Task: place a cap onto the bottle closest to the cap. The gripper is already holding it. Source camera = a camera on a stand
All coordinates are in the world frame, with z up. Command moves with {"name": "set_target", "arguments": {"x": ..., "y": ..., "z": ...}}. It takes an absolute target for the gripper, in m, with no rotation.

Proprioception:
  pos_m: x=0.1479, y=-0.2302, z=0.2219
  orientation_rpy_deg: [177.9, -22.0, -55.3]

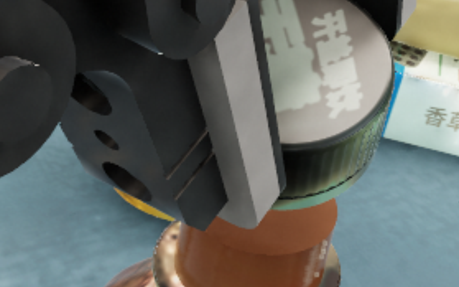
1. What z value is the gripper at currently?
0.2219 m
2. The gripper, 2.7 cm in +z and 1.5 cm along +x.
{"name": "set_target", "arguments": {"x": 0.1629, "y": -0.2302, "z": 0.2489}}
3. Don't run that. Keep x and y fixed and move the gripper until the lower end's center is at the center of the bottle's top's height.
{"name": "set_target", "arguments": {"x": 0.1479, "y": -0.2302, "z": 0.2054}}
